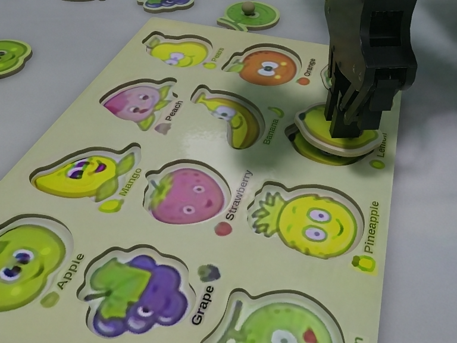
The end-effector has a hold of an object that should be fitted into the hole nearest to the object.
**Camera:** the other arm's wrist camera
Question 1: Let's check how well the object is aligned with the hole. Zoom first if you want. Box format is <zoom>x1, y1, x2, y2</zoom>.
<zoom>200, 30, 410, 240</zoom>
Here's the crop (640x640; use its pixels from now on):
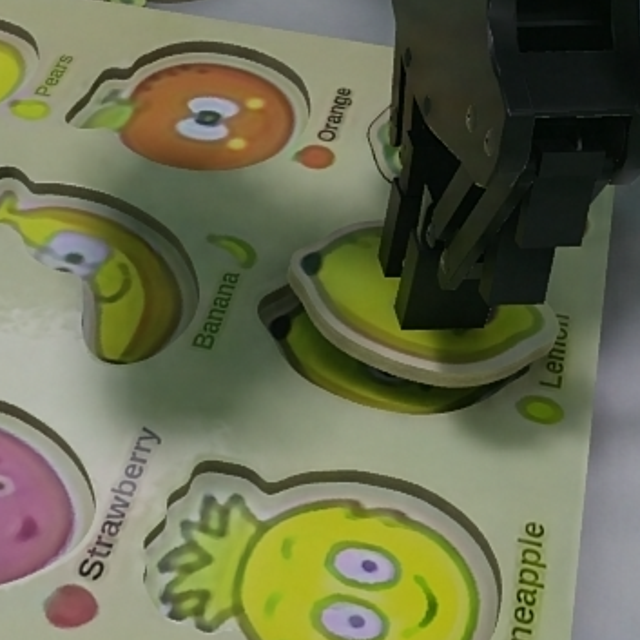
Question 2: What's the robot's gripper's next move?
Swing the object's top 5° left, pivoting on its bottom. Shift the object 4.2 mm left and 4.5 mm closer to the camera. Then push it straight in.
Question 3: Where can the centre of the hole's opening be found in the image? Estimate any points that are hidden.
[394, 329]
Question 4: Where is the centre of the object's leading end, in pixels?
[419, 305]
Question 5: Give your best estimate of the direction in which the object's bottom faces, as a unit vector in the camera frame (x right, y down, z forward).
[-0.08, 0.68, 0.73]
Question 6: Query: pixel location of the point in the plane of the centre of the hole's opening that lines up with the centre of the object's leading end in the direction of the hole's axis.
[416, 320]
